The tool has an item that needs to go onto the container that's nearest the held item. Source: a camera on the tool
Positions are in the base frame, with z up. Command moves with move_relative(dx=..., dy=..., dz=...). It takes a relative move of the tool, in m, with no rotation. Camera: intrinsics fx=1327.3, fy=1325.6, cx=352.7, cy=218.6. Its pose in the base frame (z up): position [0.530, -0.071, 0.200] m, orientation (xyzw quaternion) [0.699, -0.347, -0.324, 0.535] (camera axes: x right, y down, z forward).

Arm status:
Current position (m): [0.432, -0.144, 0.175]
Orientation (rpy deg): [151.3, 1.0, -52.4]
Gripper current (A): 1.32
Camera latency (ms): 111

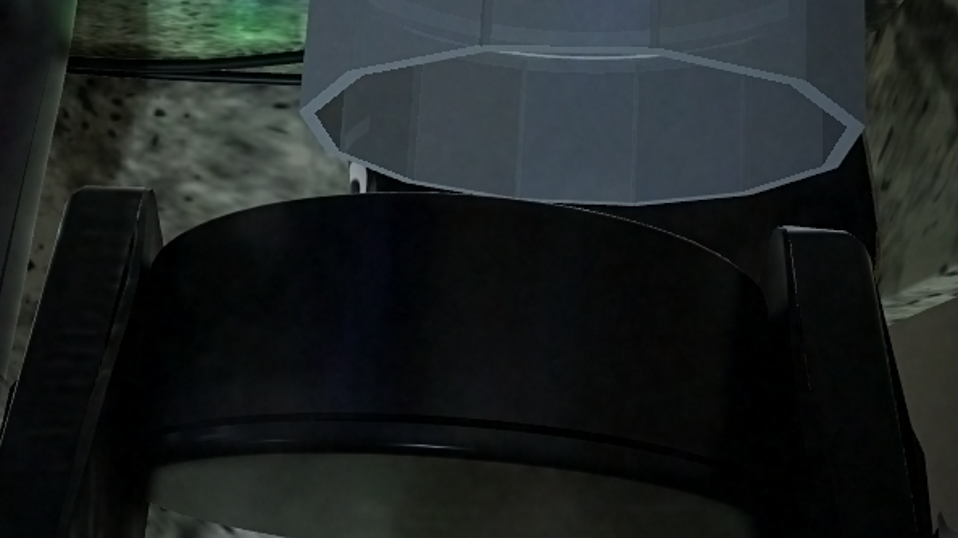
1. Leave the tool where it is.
move_relative(dx=0.000, dy=0.000, dz=0.000)
